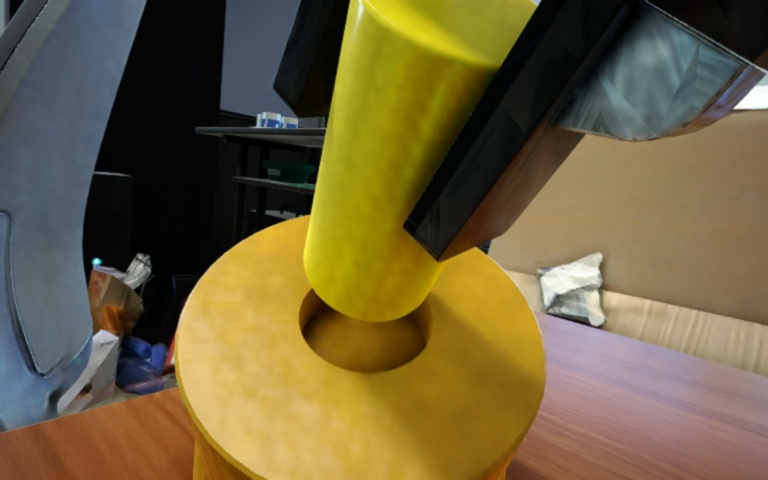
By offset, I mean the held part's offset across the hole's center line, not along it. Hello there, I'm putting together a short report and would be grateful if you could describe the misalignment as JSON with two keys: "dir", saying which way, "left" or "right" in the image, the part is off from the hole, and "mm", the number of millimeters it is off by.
{"dir": "left", "mm": 1}

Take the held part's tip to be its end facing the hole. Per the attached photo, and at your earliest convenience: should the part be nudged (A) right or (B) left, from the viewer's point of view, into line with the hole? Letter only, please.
A

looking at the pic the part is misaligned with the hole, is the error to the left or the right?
to the left

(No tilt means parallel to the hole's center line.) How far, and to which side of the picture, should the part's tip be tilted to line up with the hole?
9.6° to the right

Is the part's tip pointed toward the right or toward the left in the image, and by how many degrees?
Toward the left, 9.6°

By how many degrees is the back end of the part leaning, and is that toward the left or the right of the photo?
9.6°, toward the right.

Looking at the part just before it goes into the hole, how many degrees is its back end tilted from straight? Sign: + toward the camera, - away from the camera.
+10.1°

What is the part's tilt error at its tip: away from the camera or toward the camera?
The tip is off by 10.1° away from the camera.

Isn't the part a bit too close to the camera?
No
